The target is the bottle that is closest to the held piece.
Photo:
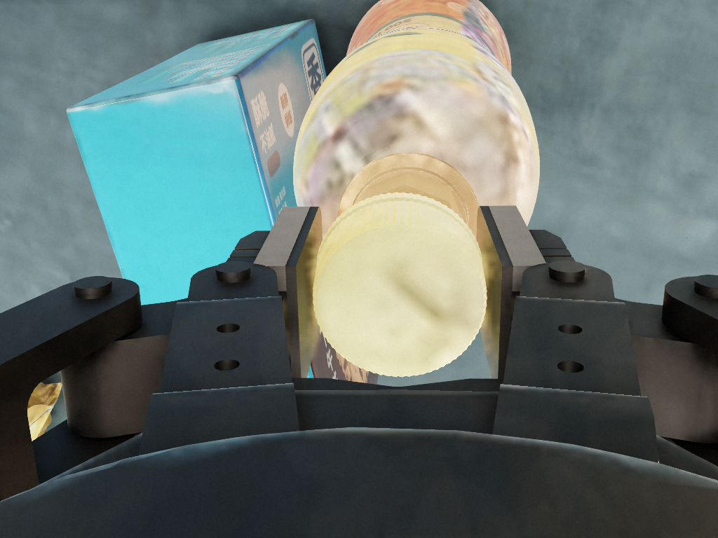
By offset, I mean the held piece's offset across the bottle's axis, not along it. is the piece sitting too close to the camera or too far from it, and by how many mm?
too close to the camera, 2.7 mm
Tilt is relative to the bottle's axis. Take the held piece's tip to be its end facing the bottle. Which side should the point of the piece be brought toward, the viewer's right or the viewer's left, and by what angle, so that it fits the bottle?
The viewer's right, 4°
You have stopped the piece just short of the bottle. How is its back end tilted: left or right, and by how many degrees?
Right, 4°
